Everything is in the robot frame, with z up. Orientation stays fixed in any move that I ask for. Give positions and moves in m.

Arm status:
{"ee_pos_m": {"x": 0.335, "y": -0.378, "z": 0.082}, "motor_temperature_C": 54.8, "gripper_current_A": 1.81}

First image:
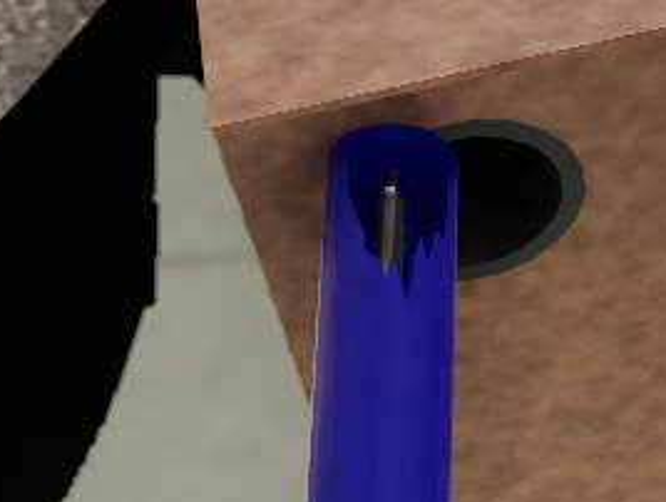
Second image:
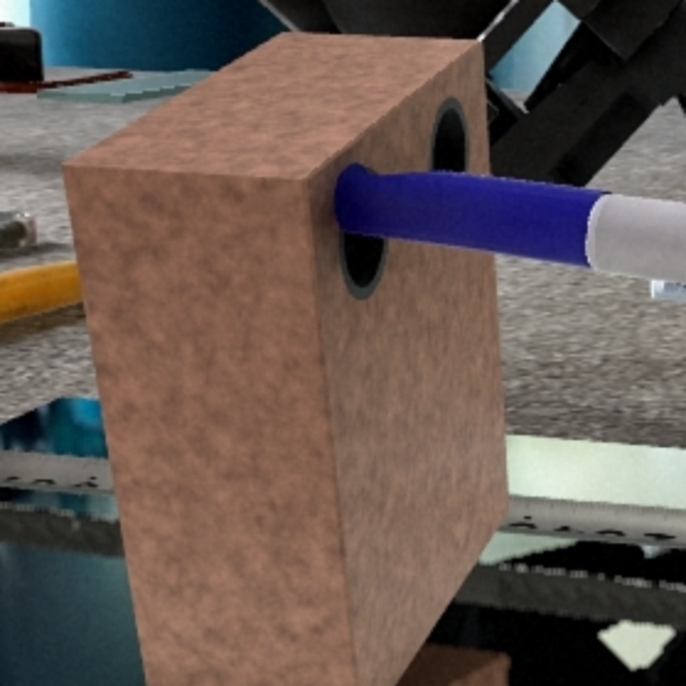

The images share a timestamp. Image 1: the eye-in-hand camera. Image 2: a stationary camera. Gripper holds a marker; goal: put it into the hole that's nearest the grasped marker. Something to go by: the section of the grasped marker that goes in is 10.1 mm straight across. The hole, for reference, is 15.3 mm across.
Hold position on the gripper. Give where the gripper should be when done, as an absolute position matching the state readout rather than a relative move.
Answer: {"x": 0.335, "y": -0.378, "z": 0.082}
